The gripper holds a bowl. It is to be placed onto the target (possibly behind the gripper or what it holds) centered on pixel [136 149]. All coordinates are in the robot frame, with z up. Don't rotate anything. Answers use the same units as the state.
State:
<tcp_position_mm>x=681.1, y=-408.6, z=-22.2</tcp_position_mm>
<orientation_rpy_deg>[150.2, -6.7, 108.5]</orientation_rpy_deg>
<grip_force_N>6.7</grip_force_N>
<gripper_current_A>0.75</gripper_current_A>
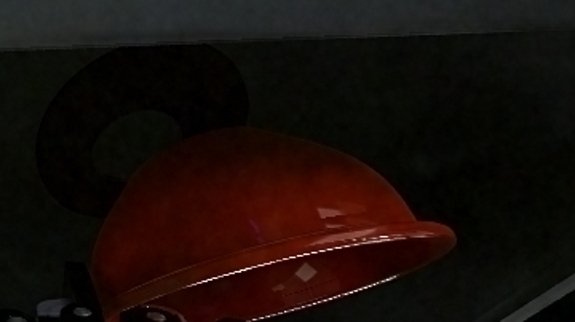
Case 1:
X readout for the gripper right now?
681.1 mm
